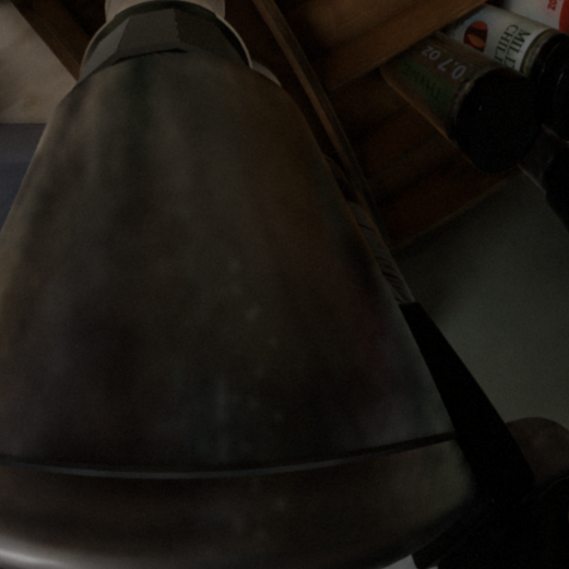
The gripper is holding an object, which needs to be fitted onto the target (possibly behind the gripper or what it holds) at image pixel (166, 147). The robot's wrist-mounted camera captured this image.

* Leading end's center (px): (176, 166)
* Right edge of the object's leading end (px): (307, 163)
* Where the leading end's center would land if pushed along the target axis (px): (175, 145)
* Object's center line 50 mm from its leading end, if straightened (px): (184, 440)
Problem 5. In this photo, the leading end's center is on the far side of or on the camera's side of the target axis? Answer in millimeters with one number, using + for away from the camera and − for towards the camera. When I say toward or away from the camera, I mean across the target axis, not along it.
-0.5
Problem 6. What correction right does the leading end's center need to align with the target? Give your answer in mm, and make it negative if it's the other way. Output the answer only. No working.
-1.8
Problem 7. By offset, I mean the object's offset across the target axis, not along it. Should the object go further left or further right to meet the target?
left
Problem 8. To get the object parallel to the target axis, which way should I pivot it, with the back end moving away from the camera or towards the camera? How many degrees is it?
Towards, 15.9°
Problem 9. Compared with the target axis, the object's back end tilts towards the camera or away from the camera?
Away
